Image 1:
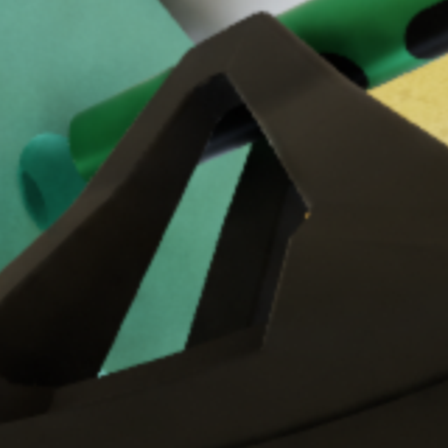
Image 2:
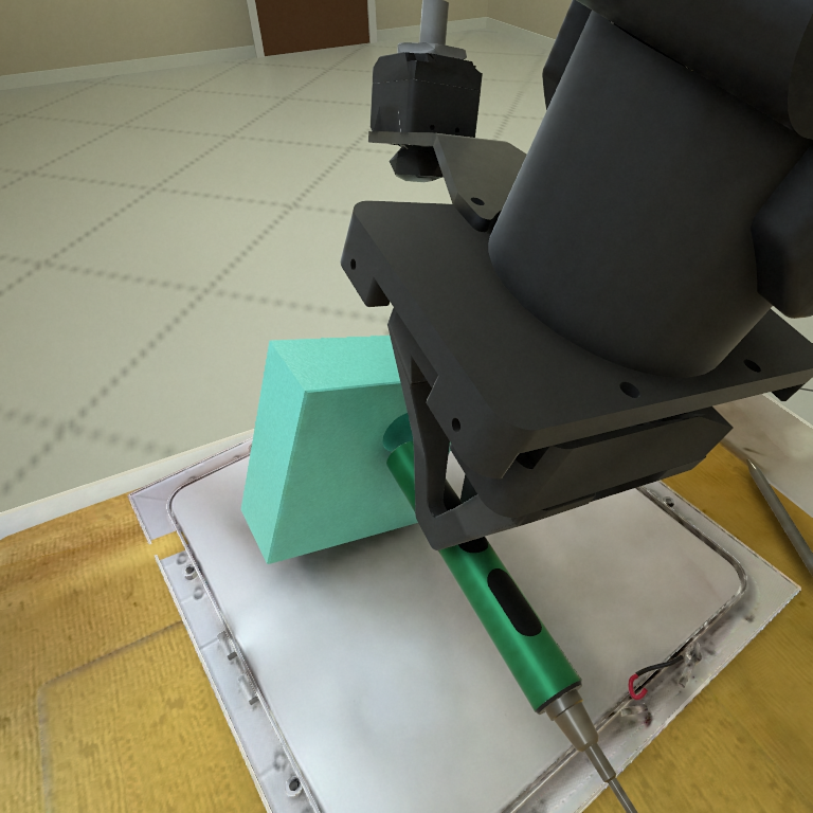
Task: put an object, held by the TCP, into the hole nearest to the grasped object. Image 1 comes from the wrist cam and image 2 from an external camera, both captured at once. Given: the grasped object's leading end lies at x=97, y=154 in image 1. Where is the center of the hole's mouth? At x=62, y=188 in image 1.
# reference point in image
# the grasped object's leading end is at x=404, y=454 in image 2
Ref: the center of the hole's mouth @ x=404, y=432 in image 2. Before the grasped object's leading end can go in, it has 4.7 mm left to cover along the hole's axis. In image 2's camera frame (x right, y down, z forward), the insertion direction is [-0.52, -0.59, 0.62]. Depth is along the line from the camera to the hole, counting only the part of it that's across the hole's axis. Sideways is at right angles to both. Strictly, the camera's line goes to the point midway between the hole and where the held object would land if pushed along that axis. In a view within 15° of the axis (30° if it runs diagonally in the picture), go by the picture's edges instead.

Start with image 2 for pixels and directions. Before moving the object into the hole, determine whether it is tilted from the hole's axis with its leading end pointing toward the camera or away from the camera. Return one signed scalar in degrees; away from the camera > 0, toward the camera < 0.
-2.9
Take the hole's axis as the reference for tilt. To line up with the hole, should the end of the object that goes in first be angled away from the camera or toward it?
away
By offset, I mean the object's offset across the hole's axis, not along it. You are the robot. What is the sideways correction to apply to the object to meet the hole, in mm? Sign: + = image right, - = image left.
+5 mm
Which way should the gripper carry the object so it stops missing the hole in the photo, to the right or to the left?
It should carry it to the right.
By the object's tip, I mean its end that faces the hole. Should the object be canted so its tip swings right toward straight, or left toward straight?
Left
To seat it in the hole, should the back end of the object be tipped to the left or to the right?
right
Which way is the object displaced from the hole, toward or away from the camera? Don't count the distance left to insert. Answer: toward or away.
away
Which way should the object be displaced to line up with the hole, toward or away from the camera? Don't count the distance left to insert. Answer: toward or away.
toward
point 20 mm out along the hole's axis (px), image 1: x=147, y=155
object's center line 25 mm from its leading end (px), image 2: x=436, y=505
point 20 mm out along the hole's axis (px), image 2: x=433, y=466
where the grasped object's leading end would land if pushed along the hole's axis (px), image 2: x=398, y=446
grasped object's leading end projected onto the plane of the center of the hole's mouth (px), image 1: x=79, y=162
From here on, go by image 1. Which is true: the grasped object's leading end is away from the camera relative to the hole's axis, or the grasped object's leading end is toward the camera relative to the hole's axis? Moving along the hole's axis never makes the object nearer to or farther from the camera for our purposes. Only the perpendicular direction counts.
away
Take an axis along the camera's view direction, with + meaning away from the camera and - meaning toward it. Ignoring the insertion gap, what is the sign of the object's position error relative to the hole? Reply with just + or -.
+
